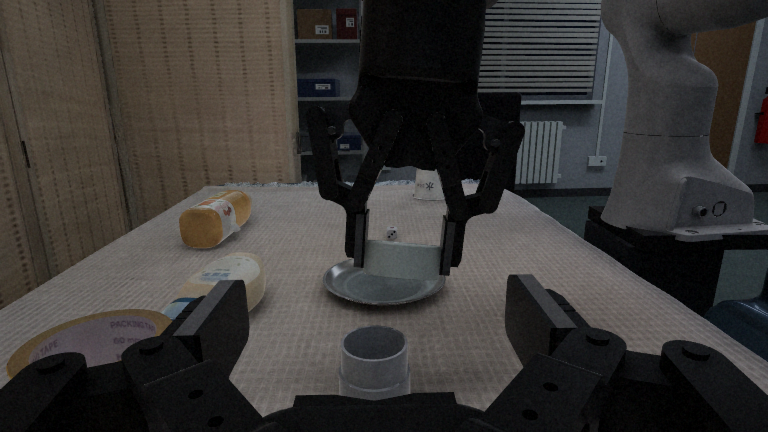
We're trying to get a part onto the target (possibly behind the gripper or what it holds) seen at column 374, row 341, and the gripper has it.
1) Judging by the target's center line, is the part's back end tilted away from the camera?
Yes
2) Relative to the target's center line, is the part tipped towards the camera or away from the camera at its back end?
Away
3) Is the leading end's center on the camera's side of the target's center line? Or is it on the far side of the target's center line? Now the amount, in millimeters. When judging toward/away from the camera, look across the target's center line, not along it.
Far side, 15 mm
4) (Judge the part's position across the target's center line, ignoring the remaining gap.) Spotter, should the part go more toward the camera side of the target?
Yes
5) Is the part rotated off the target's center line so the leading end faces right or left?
Left
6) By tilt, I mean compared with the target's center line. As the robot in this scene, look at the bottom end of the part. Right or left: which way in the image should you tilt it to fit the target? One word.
right
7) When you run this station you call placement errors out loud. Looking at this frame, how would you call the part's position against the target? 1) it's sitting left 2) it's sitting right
2
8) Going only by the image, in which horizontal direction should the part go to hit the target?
Leftward
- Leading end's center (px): [400, 275]
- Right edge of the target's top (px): [407, 341]
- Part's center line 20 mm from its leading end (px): [403, 246]
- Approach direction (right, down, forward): [0.01, 0.96, 0.27]
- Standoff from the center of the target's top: 42 mm
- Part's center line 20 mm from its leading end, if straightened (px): [400, 247]
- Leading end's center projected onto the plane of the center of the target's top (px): [400, 330]
